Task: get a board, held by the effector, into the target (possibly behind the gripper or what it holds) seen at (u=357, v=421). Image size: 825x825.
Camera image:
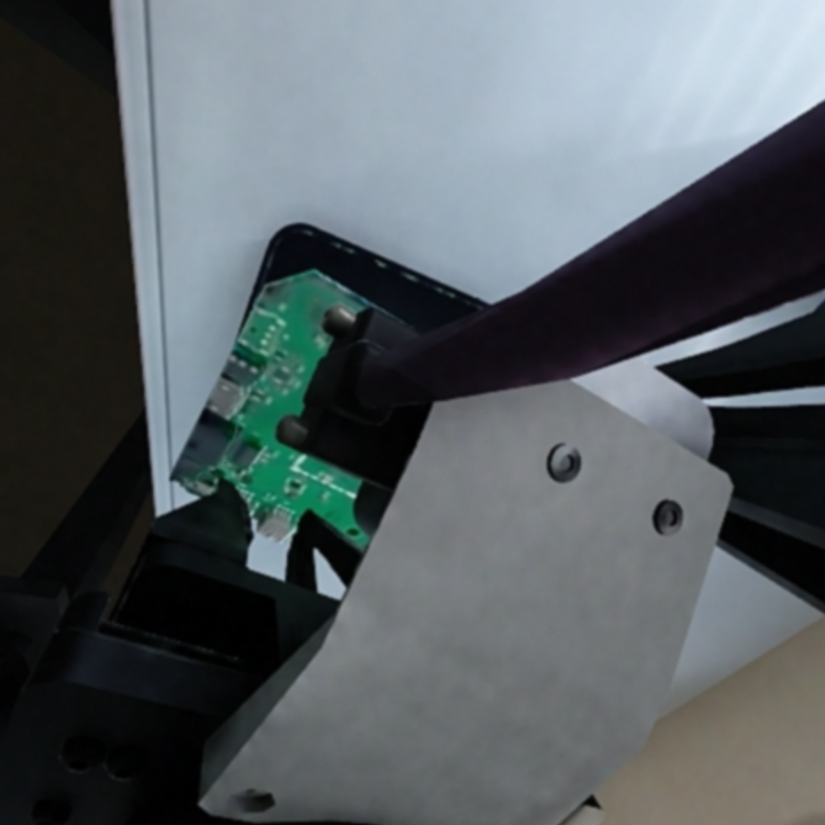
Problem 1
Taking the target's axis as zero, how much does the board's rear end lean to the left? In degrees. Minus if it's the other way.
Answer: +4.0

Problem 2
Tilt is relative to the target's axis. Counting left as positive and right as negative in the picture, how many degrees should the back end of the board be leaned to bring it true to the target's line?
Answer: -4.0°

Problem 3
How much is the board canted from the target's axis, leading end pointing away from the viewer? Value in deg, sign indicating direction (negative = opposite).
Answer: -5.3

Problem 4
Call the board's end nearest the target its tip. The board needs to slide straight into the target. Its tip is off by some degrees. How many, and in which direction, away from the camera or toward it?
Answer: 5.3 degrees, toward the camera.

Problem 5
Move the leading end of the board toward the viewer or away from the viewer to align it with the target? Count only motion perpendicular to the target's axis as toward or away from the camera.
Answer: Toward

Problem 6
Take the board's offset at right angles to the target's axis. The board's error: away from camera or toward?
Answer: Away from the camera.

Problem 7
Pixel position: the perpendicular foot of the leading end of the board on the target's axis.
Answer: (362, 435)

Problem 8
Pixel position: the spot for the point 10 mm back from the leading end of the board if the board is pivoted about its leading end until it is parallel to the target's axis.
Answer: (338, 467)

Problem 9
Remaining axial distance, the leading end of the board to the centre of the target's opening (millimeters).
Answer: 11 mm

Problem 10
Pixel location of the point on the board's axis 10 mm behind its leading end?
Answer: (336, 470)

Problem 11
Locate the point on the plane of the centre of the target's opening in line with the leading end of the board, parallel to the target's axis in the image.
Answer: (331, 437)

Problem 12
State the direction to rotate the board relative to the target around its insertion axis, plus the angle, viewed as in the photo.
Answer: counterclockwise, 7.2°

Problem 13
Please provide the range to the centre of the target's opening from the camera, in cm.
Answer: 14.4 cm
